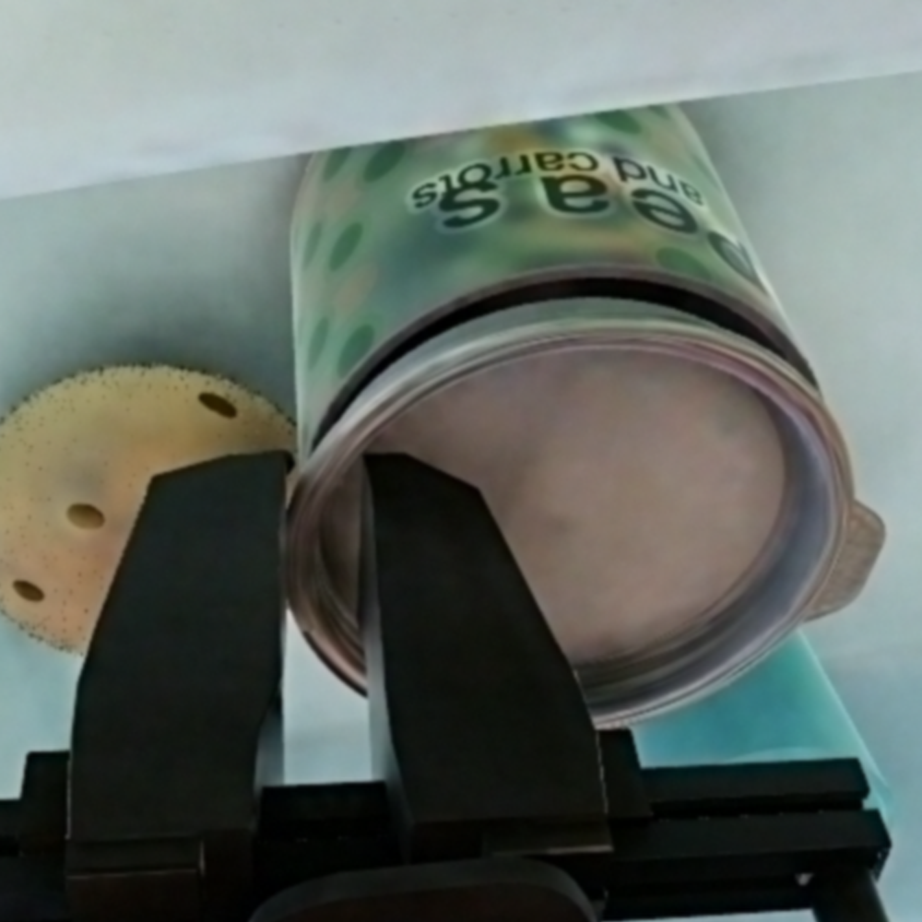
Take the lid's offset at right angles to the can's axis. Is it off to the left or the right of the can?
left

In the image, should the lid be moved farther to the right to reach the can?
Yes

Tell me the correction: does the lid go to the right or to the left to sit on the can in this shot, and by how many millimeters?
To the right, 1 millimeter
